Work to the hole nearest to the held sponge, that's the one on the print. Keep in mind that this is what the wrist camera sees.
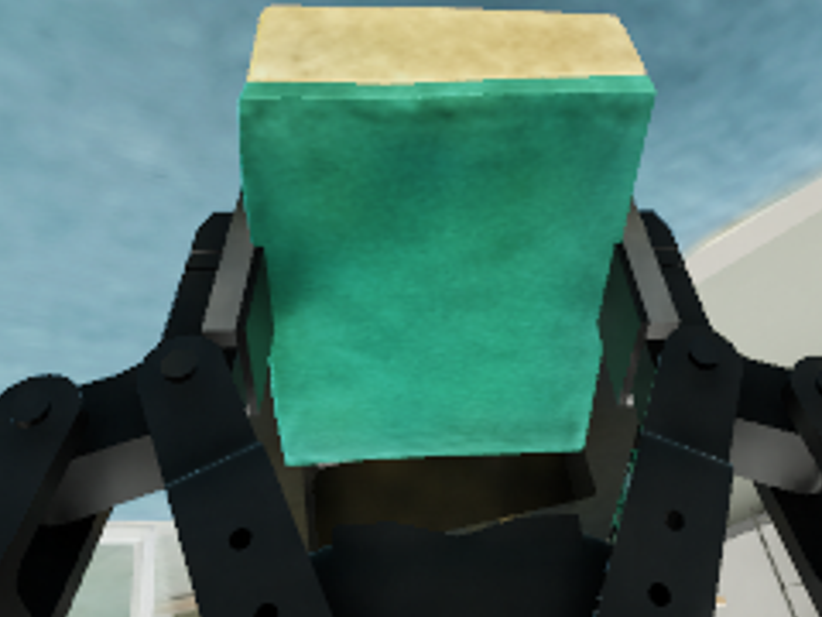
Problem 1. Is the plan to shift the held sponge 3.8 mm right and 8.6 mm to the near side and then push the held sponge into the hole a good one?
Not yet. Swing the held sponge's tail end 14.6° to the near side, pivoting on its leading end. Roll it 8.6° counterclockwise, as seen from its tail end. Then make that move, and slide it straight in.

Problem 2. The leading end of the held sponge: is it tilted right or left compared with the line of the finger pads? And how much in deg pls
0.7° right
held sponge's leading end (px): (433,409)
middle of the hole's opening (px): (446,466)
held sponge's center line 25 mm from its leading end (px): (435,342)
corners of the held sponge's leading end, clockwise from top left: (295,369), (562,358), (582,454), (282,469)
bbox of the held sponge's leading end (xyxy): [282, 358, 582, 469]
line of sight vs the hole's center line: 15.7°

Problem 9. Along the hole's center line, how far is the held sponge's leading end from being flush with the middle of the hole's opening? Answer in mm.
Unclear from this far: probably 0 to 20 mm. A closer look would help.
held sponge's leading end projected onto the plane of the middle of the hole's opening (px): (432,430)
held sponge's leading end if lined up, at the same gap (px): (448,447)
